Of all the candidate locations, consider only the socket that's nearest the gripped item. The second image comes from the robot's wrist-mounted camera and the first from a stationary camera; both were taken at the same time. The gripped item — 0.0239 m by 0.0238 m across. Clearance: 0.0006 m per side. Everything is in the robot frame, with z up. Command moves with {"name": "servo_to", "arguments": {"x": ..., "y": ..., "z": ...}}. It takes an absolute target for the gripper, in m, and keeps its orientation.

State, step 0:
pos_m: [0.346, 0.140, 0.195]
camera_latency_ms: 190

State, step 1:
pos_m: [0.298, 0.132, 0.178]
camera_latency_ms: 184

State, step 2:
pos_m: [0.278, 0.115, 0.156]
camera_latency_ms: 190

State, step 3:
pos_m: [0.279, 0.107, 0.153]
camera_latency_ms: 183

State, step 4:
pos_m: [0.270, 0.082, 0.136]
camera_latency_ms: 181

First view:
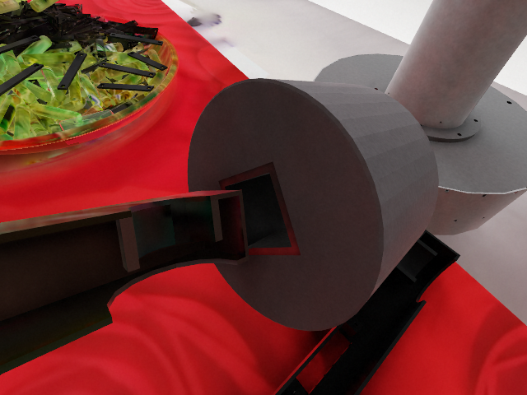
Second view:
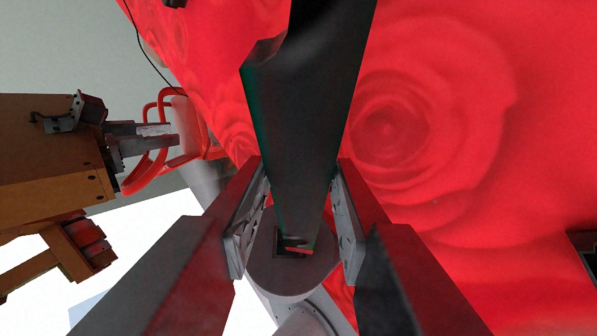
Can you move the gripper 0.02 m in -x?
{"name": "servo_to", "arguments": {"x": 0.250, "y": 0.082, "z": 0.136}}
